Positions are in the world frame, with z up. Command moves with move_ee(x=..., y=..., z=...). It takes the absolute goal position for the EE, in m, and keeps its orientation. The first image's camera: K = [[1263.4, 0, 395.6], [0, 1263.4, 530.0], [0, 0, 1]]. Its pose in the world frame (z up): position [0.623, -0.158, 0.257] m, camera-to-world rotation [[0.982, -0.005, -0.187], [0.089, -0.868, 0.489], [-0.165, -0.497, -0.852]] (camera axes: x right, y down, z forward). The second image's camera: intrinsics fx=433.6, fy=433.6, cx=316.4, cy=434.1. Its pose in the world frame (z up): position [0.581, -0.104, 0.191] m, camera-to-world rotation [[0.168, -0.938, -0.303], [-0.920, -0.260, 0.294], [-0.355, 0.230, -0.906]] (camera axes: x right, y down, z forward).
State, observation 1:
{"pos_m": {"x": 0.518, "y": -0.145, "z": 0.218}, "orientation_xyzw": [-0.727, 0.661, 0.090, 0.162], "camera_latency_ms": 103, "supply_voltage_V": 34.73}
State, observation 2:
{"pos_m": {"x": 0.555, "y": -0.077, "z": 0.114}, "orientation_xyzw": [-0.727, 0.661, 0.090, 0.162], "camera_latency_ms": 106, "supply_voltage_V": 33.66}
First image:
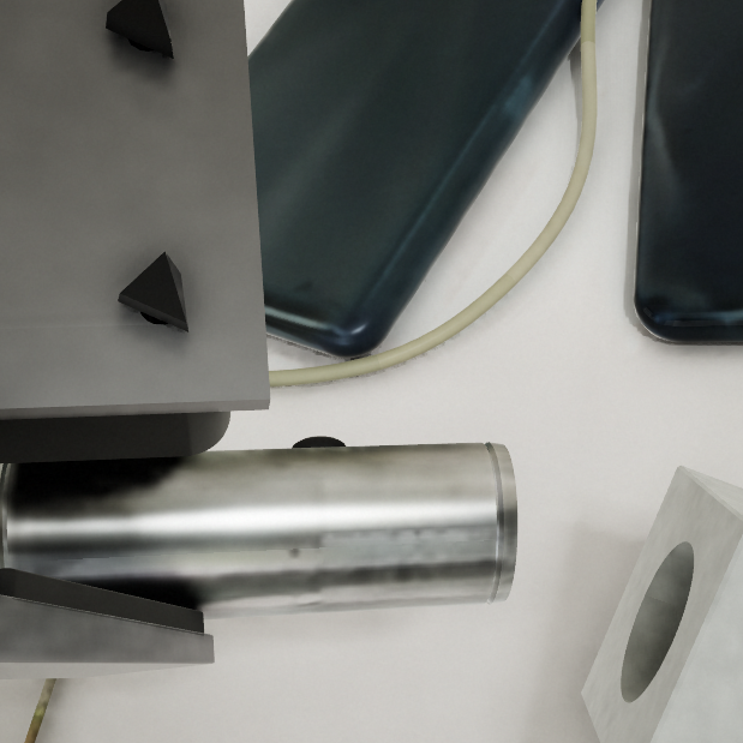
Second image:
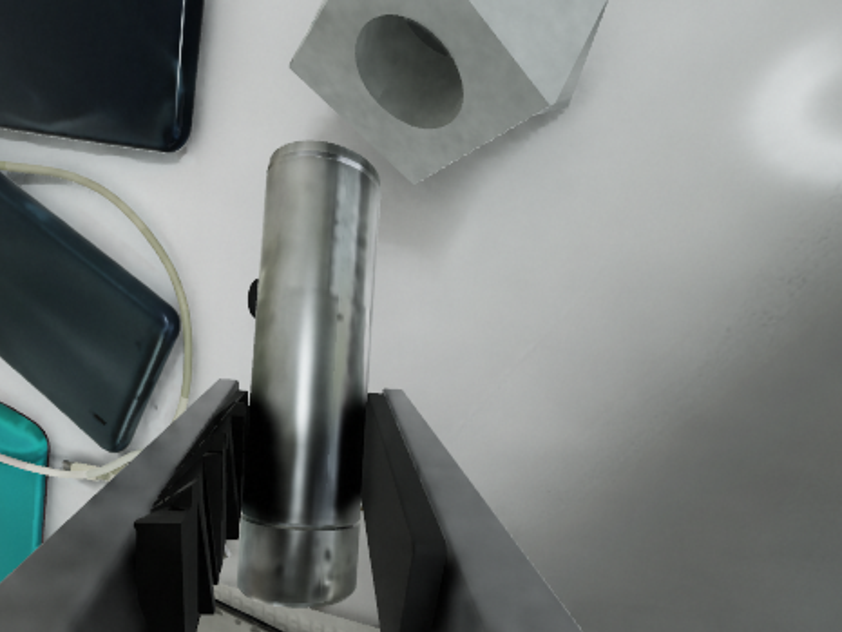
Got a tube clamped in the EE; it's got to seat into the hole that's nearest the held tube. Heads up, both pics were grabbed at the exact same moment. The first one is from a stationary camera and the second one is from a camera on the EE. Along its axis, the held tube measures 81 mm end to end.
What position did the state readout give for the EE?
{"x": 0.555, "y": -0.077, "z": 0.114}
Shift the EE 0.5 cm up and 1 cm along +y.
move_ee(x=0.555, y=-0.067, z=0.119)
